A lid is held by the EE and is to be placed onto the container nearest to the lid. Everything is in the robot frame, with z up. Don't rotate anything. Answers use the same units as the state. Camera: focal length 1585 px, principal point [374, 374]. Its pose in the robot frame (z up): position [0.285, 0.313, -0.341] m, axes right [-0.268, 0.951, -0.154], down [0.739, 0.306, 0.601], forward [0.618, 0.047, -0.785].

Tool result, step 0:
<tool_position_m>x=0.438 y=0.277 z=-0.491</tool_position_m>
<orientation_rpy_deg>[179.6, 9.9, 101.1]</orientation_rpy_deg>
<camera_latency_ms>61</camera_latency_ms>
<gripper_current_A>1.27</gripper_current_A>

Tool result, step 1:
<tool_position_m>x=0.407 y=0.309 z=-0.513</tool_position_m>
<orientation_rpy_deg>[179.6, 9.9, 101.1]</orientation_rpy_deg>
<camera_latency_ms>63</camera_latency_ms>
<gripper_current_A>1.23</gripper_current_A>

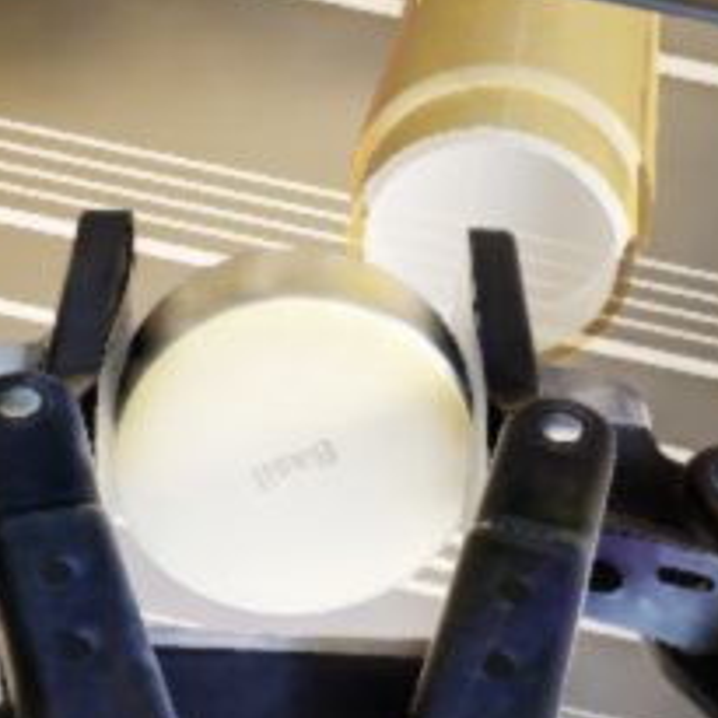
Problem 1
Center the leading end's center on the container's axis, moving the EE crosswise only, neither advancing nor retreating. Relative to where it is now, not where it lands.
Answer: x=-0.011 y=0.019 z=0.000

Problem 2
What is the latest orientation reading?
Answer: [179.6, 9.9, 101.1]

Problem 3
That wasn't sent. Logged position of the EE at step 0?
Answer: x=0.438 y=0.277 z=-0.491
